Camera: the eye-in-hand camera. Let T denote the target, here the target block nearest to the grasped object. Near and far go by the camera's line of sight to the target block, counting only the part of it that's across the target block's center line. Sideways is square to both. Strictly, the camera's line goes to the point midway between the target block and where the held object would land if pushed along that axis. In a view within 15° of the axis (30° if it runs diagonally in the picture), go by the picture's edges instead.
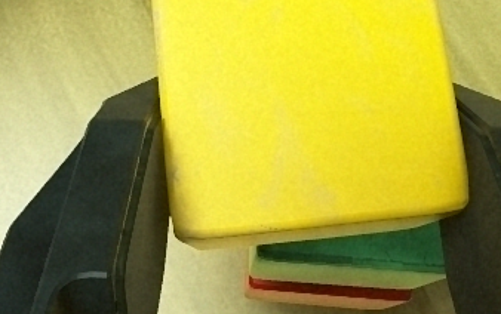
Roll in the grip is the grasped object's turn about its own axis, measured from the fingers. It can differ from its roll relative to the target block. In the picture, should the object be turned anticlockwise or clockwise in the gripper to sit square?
clockwise
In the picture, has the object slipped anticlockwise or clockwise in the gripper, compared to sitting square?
anticlockwise
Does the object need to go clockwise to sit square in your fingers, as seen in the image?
Yes
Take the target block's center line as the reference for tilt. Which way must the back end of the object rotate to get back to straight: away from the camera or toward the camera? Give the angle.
Away from the camera, 6°
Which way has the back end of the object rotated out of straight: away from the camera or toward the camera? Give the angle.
Toward the camera, 6°
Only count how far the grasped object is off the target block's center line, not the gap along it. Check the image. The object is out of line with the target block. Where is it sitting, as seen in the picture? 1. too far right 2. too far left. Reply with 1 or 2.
2
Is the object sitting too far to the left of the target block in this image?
Yes
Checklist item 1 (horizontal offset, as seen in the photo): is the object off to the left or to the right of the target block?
Left
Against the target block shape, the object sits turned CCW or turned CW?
CCW
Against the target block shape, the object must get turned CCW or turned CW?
CW
